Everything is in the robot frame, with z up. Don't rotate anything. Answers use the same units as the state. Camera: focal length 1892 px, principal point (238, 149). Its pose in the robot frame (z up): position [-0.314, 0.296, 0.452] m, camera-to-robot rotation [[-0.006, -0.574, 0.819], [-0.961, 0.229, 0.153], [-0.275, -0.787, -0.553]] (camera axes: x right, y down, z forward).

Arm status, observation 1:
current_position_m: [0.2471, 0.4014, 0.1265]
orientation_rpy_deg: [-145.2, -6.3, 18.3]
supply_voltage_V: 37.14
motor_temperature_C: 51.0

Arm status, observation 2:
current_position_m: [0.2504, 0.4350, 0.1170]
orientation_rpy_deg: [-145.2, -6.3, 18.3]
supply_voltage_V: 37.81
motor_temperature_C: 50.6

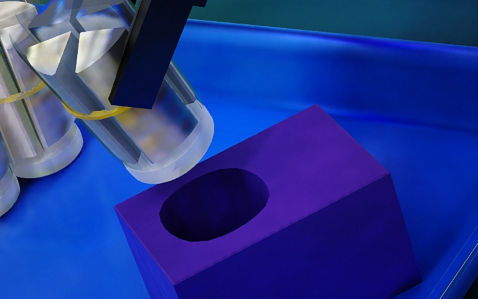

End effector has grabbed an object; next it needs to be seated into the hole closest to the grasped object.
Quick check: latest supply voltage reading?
37.81 V
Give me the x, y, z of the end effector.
[0.2504, 0.4350, 0.1170]
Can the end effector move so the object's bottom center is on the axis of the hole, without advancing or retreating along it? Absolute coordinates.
[0.2348, 0.4245, 0.1170]
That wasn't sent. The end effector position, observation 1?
[0.2471, 0.4014, 0.1265]
